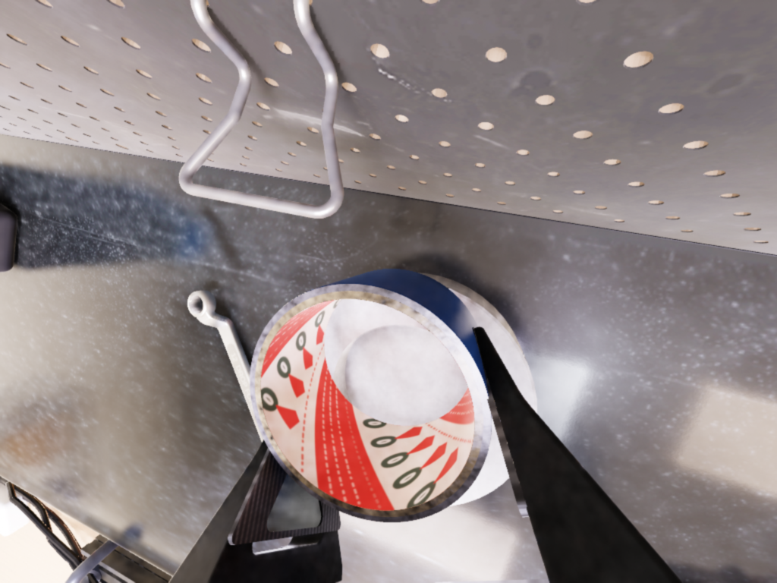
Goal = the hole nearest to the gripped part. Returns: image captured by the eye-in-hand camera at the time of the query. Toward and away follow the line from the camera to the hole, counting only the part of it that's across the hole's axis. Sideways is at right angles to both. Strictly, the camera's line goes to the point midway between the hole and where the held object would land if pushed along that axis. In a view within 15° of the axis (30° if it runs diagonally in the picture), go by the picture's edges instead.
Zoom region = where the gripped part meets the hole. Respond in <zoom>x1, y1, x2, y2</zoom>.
<zoom>180, 113, 650, 583</zoom>
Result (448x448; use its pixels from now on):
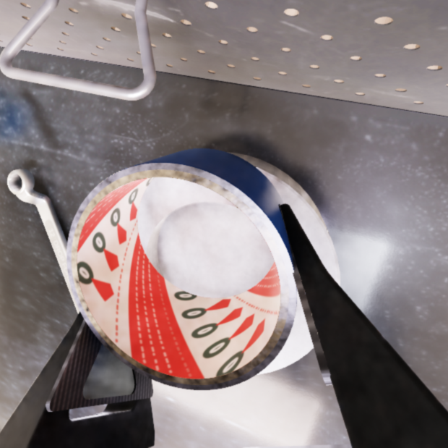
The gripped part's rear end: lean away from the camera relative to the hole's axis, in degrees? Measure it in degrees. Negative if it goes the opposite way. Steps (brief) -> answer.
If it were straight, the gripped part would be seen about 27° from end-on
It's seen about 26° from end-on
Its rear end leans 27 - 26 = 1° nearer to the camera, so its leading end points further from the camera
Final answer: -1
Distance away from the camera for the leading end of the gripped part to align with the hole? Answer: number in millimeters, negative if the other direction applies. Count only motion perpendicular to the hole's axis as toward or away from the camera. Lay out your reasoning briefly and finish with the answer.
Leading end at [203, 230], hole at [212, 273]
Gap along the axis ≈ 13.8 mm
Pushed straight in, it lands at [210, 221]
Its miss has a component of 43.5 px nearer to the camera
Scale that way ≈ 1.6 px/mm
Offset = 43.5 / 1.6 = 27.2 mm
Final answer: +27.2
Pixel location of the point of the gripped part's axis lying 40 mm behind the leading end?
[176, 271]
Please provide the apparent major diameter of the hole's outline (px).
152 px
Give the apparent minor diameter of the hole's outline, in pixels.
129 px
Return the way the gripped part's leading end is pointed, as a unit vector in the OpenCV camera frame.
[0.27, -0.17, 0.95]
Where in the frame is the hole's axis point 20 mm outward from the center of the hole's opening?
[203, 293]
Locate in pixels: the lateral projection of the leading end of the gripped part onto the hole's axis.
[206, 287]
